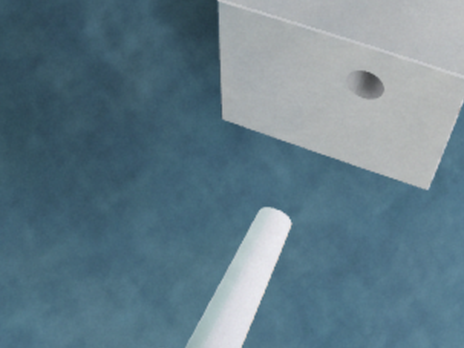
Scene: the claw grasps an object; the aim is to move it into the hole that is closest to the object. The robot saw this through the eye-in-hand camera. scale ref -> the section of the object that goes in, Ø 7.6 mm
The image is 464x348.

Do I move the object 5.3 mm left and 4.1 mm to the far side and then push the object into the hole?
Not yet. That move goes the wrong way. Shift the object 5.3 mm right and 4.1 mm to the far side. Then guide it straight in.
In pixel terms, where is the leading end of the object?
[275, 217]
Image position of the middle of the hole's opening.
[365, 85]
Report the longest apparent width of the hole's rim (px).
40
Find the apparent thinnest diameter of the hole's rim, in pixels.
26
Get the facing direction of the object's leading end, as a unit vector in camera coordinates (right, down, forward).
[0.37, -0.69, 0.62]
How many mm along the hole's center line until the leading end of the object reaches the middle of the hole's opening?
38.7 mm
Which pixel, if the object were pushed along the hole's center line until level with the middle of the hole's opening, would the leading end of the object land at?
[346, 62]
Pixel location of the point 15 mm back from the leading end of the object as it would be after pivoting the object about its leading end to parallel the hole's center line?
[239, 292]
